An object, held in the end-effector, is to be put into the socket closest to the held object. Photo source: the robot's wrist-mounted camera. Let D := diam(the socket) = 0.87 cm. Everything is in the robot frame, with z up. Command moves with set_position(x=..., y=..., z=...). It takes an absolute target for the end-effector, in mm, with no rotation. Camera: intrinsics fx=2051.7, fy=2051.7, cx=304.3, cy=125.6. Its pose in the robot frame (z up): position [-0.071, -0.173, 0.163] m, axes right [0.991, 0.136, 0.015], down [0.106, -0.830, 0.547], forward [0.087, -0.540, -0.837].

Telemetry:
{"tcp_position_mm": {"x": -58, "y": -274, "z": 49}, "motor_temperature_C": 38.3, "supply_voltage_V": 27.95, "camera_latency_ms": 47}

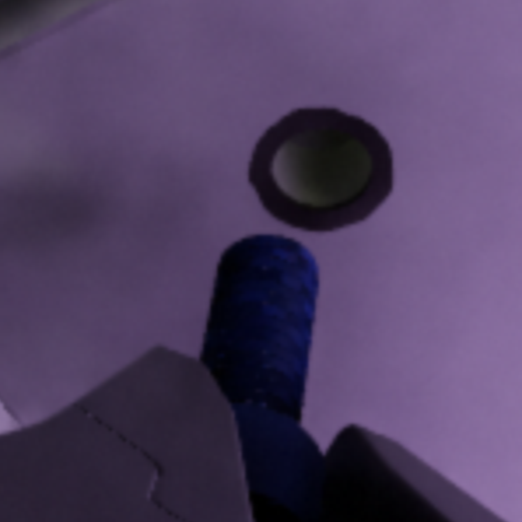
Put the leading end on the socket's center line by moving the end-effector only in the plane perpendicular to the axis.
set_position(x=-53, y=-274, z=49)
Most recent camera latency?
47 ms
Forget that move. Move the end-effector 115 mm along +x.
set_position(x=57, y=-274, z=49)
